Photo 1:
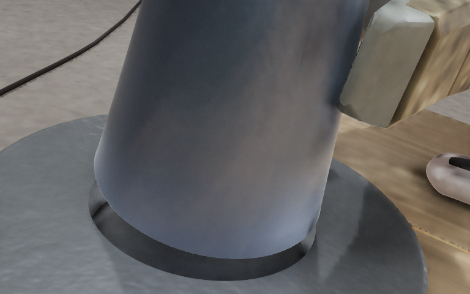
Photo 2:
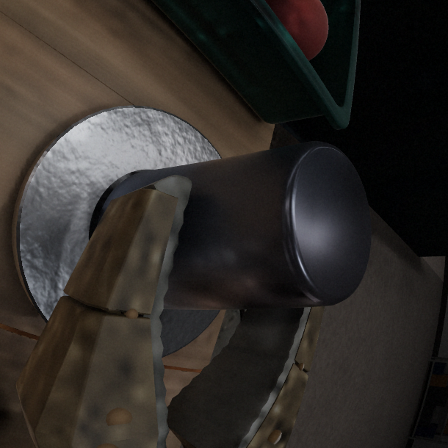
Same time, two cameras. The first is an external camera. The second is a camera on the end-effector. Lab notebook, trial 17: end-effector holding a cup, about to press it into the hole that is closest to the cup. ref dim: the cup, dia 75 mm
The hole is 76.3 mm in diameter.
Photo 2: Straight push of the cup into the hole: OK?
No. Tilt the cup's rear end 5° toward the bottom of the picture and 5° to the far side, pivoting on its leading end. Then guide it straight in.

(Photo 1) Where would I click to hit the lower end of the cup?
(210, 175)

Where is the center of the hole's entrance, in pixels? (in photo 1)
(204, 204)

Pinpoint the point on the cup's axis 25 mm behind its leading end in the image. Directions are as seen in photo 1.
(227, 111)

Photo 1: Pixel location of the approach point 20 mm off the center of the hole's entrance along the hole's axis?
(214, 151)

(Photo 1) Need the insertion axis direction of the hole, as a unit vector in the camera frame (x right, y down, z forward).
[-0.17, 0.88, 0.44]

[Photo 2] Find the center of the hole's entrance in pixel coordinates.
(152, 237)

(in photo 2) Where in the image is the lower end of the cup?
(163, 239)

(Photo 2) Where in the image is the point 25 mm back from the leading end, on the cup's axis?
(189, 237)

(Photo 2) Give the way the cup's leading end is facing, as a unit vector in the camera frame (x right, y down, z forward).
[-0.60, 0.22, 0.77]

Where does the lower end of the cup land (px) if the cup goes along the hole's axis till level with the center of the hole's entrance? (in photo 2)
(152, 237)

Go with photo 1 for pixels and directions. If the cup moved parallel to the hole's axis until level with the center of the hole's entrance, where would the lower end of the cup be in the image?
(205, 203)
